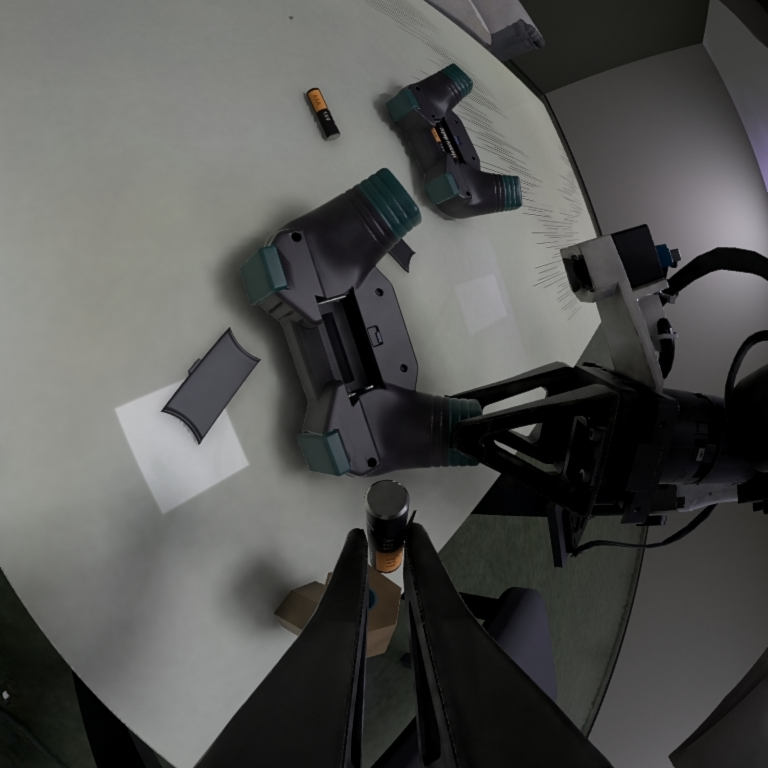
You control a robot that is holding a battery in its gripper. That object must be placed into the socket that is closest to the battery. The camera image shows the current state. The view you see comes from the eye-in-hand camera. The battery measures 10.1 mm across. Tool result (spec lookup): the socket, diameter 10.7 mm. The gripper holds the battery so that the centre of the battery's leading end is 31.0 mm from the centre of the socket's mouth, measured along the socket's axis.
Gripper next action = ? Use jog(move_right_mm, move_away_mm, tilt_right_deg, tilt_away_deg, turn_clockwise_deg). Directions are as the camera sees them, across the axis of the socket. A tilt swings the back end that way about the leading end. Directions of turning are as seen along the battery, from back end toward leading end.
jog(-5.2, 1.4, 5, 18, 0)
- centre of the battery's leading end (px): x=385, y=560
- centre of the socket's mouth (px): x=361, y=598
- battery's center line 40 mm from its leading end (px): x=386, y=506
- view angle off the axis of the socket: 29.2°
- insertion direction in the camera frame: [-0.14, 0.86, 0.49]
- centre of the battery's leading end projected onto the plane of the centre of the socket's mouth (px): x=373, y=604
